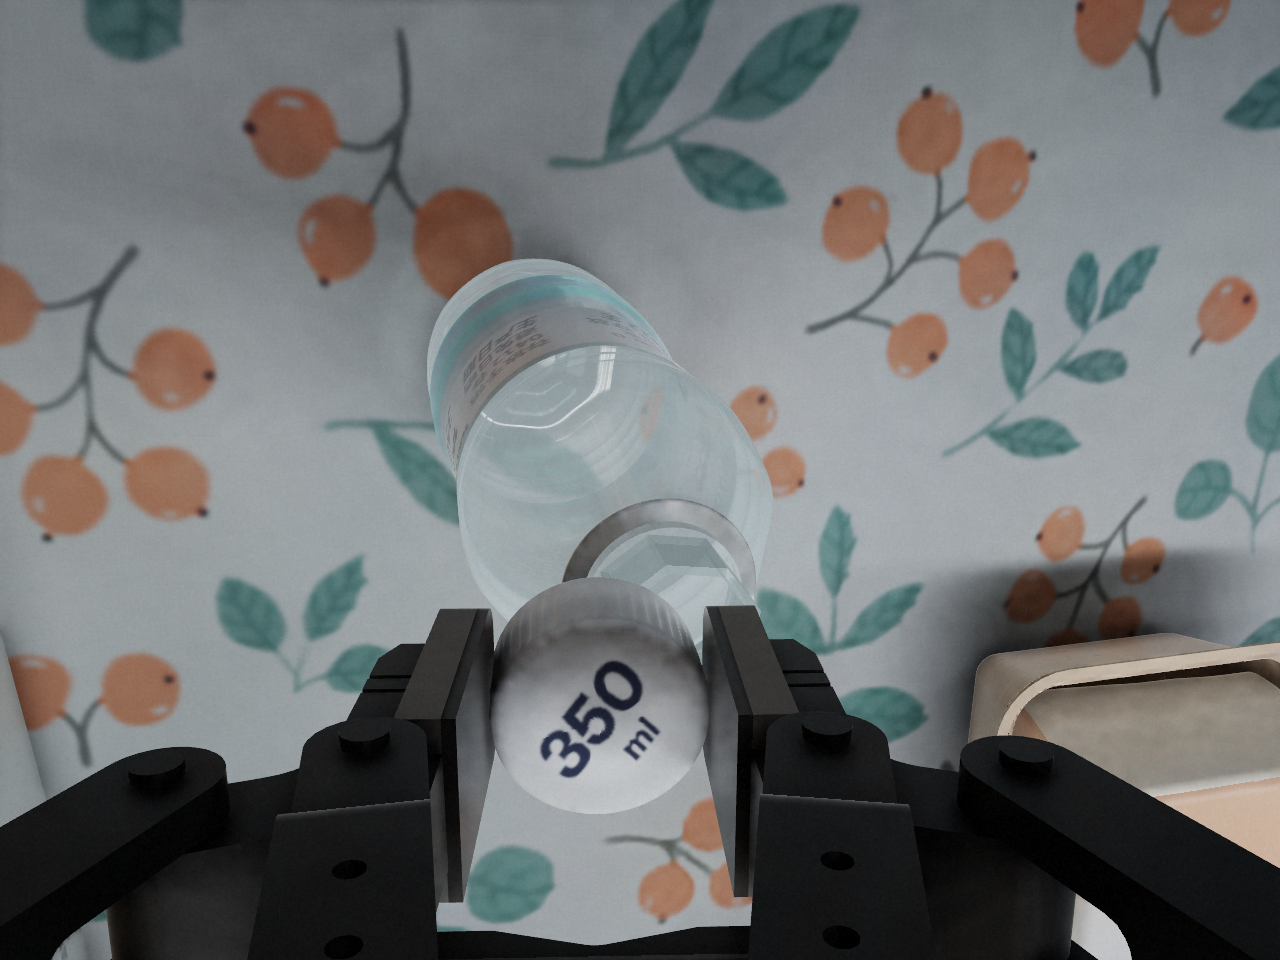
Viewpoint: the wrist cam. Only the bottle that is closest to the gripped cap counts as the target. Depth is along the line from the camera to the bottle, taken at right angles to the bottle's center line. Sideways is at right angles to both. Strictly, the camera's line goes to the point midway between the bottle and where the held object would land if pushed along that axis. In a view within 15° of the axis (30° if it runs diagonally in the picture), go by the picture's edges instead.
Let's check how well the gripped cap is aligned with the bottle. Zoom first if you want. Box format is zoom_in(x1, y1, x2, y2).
zoom_in(310, 360, 910, 960)
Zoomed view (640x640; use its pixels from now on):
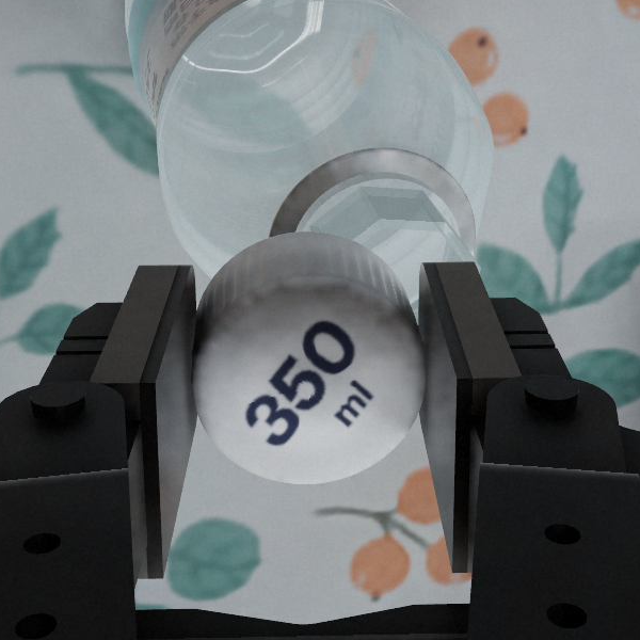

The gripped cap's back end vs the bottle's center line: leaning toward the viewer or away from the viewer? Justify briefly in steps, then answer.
If it were straight, the gripped cap would be seen about 32° from end-on
It's seen about 27° from end-on
Its back end leans 32 - 27 = 5° toward the viewer, so its leading end points away from the viewer
Final answer: toward

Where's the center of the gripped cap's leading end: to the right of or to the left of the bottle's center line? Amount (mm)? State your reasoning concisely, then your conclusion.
Leading end at [304, 332], bottle at [398, 294]
Gap along the axis ≈ 4.0 mm
Pushed straight on, it lands at [298, 317]
Its miss has a component of 100.2 px to the left
Scale that way ≈ 7.22 px/mm
Offset = 100.2 / 7.22 = 13.9 mm
Final answer: left, 13.9 mm

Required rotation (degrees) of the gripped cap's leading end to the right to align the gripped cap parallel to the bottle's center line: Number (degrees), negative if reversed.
-5

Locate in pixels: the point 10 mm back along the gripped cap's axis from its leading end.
[308, 368]

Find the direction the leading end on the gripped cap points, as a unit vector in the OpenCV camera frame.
[-0.10, -0.30, 0.95]

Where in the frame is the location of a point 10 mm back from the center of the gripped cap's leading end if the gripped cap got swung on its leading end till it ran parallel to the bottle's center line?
[318, 372]
